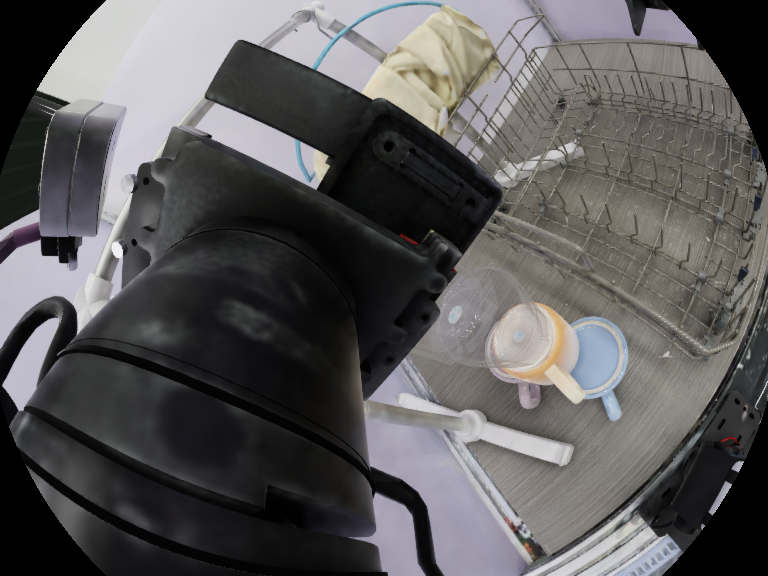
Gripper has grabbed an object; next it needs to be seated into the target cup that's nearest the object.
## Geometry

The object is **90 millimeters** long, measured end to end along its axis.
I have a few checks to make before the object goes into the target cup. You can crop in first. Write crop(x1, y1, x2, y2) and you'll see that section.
crop(360, 240, 560, 440)
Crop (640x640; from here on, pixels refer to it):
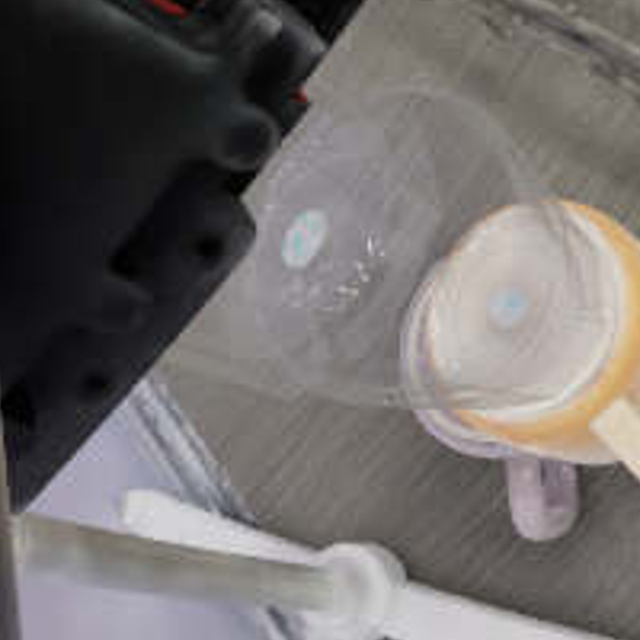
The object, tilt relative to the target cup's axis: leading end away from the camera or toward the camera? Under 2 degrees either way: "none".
Toward
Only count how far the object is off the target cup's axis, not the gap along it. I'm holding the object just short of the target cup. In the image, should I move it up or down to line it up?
up
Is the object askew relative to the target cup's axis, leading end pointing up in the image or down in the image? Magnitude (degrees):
Down, 3 degrees
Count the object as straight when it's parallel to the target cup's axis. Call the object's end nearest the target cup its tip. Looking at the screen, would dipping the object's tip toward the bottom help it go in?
No
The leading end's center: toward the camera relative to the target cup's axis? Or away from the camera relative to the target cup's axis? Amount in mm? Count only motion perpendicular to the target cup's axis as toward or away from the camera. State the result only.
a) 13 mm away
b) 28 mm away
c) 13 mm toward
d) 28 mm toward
c
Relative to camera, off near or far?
Near
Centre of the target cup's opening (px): [376, 237]
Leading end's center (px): [323, 249]
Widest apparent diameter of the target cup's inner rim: 305 px
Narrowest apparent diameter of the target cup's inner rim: 242 px
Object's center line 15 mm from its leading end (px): [271, 220]
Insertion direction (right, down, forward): [0.76, 0.34, 0.55]
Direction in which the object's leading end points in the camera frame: [0.83, 0.45, 0.32]
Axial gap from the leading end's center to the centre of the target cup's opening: 33 mm
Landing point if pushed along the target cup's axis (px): [399, 285]
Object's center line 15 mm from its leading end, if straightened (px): [281, 229]
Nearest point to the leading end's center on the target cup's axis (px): [300, 197]
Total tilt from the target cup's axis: 15 degrees
